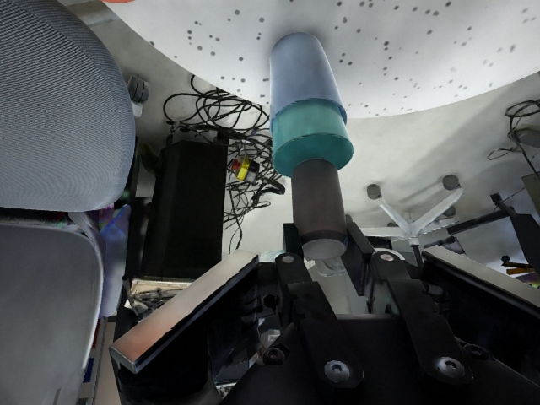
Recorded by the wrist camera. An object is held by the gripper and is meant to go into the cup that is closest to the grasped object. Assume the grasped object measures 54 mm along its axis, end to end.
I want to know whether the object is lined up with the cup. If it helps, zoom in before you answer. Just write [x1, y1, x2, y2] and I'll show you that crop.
[190, 120, 400, 330]
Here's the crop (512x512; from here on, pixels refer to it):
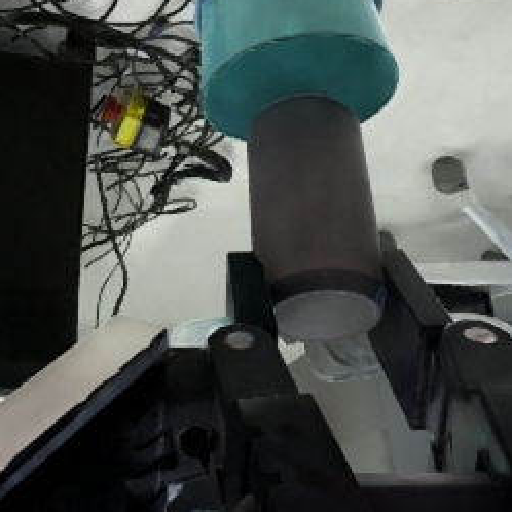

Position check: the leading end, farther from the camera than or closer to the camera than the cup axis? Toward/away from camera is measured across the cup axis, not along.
Farther

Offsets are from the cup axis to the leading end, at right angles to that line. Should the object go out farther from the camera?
No

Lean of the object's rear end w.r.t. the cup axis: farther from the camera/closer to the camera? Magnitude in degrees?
10 degrees closer

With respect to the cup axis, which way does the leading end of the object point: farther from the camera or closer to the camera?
Farther
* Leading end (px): (301, 124)
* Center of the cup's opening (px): (299, 95)
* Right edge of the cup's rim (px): (394, 77)
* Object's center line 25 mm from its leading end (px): (310, 205)
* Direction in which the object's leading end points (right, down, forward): [0.00, -0.80, 0.60]
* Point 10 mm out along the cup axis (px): (304, 129)
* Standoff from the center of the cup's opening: 0.0044 m
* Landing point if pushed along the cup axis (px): (299, 109)
